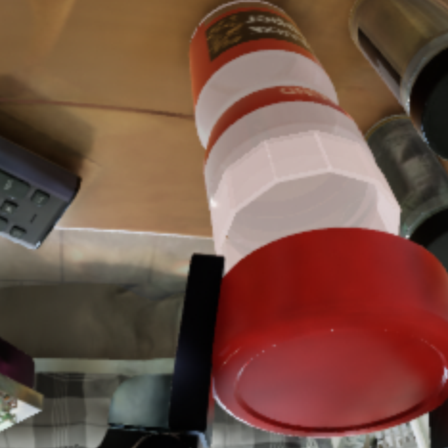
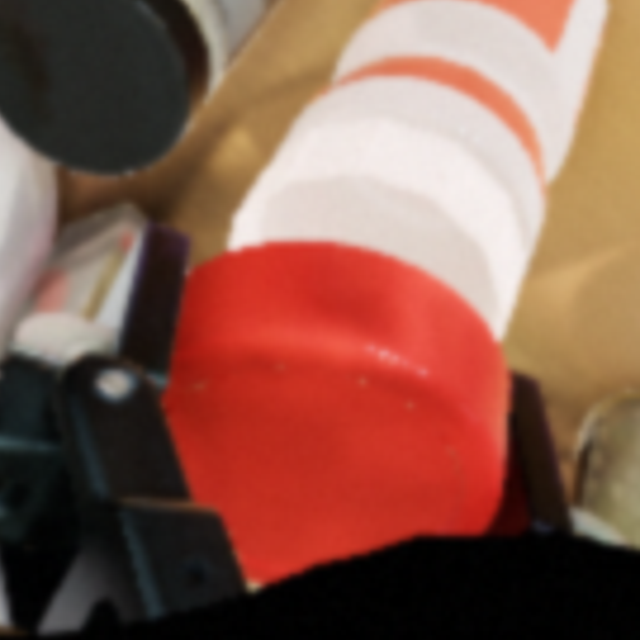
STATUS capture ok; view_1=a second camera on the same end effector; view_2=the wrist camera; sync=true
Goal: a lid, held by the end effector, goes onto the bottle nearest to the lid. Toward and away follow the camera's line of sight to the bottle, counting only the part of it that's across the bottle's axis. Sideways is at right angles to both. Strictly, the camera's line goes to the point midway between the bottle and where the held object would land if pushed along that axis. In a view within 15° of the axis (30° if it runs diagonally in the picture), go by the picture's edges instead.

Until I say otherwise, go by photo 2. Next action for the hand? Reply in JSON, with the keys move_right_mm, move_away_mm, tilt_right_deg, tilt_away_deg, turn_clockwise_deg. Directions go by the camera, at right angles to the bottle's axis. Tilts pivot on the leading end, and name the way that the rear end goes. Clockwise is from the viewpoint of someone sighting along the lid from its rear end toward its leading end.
{"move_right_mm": 0.1, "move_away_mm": 0.3, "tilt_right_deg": -10, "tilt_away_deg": -2, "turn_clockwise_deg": 0}
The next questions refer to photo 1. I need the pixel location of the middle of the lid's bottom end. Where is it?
(333, 315)
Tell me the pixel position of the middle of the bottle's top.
(311, 244)
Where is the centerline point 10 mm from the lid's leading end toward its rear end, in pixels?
(337, 352)
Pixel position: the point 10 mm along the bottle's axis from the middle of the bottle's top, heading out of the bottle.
(320, 273)
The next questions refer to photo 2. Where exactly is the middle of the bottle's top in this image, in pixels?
(363, 293)
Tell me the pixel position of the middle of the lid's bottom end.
(325, 378)
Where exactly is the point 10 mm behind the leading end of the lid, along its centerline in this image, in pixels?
(315, 429)
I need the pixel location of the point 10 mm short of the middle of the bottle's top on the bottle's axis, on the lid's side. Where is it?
(347, 330)
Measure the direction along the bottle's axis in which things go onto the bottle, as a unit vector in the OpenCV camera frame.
[0.22, -0.51, 0.83]
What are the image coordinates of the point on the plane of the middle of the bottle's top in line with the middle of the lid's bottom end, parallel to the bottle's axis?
(363, 292)
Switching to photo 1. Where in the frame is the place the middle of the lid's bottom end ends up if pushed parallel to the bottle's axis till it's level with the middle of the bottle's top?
(311, 244)
